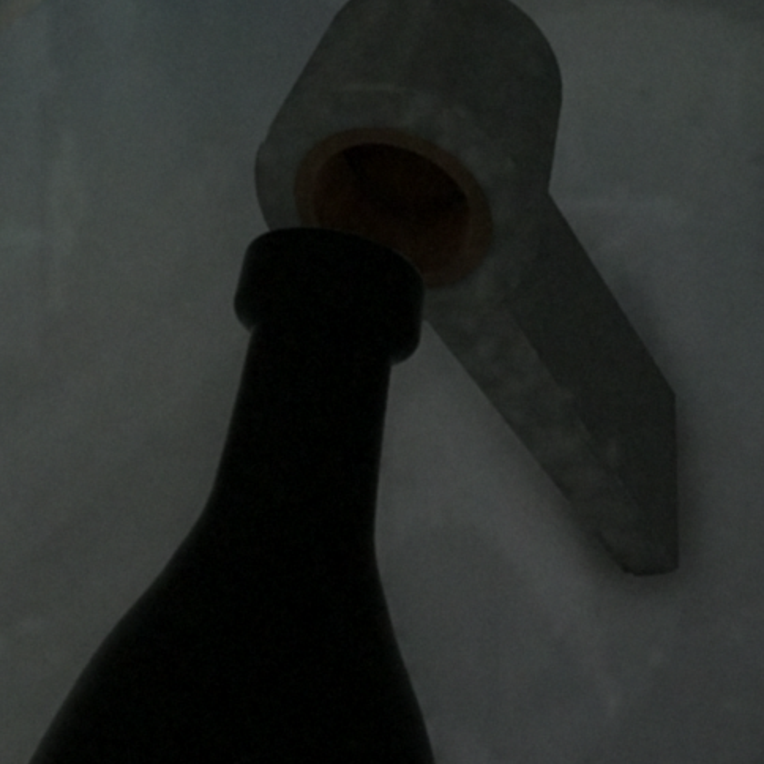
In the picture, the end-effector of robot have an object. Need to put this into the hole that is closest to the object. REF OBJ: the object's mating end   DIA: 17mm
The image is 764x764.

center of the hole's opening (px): (389, 211)
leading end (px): (335, 262)
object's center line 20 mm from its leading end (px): (293, 497)
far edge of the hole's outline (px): (368, 265)
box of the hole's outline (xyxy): [312, 143, 472, 274]
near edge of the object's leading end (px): (355, 227)
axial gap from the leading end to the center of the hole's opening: 15.5 mm
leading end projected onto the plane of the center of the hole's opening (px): (376, 162)
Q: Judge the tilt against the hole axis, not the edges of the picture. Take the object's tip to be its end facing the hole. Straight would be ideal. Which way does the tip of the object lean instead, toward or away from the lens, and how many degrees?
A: Toward the lens, 21°
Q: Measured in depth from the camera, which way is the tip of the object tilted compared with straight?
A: Toward the camera
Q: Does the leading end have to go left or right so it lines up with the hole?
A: right
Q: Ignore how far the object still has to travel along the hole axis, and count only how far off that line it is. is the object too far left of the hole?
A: yes
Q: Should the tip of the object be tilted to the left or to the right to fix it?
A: The tip should be tilted to the right.
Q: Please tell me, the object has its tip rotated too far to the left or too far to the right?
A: Too far to the left.
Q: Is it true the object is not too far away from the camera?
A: Yes
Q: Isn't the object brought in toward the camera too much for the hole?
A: Yes
